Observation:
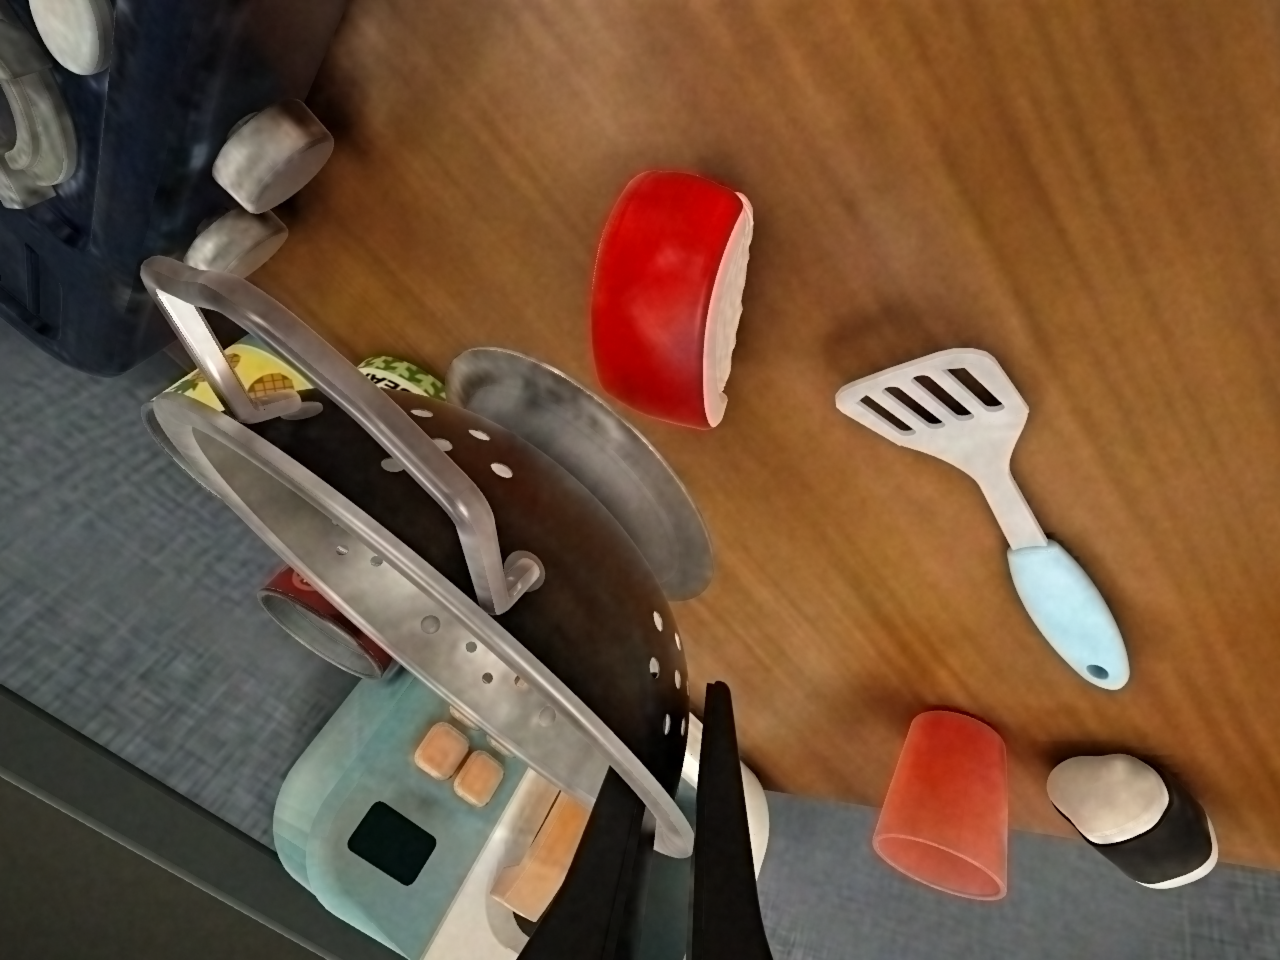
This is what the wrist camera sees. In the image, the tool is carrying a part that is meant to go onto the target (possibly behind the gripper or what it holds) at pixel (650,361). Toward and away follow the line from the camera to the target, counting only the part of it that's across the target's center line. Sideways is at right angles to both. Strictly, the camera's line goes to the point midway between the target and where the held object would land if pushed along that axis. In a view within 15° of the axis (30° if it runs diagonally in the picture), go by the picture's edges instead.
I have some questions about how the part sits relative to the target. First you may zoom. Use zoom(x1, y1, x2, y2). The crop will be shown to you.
zoom(240, 210, 760, 730)
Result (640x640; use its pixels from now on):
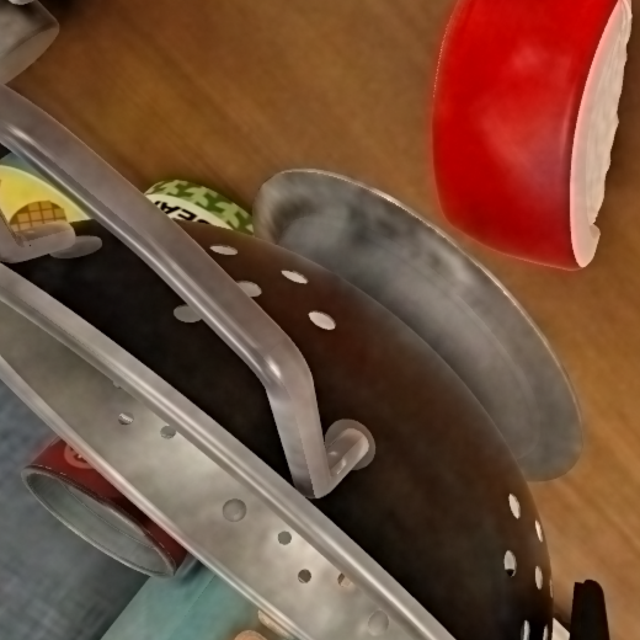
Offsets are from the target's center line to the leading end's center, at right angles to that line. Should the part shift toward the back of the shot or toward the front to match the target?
Toward the front
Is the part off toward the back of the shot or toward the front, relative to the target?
Toward the back
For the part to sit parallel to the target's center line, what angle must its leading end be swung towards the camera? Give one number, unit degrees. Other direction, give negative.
-9
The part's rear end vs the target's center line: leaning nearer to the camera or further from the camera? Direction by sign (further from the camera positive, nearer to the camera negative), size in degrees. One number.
9
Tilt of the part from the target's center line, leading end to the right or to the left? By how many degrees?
6° right
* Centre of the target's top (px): [505, 186]
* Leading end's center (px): [411, 338]
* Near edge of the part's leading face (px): [471, 249]
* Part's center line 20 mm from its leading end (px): [320, 437]
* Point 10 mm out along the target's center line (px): [479, 221]
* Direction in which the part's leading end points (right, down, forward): [0.57, -0.68, 0.47]
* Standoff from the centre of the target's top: 34 mm
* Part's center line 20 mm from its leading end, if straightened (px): [338, 440]
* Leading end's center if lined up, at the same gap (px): [407, 320]
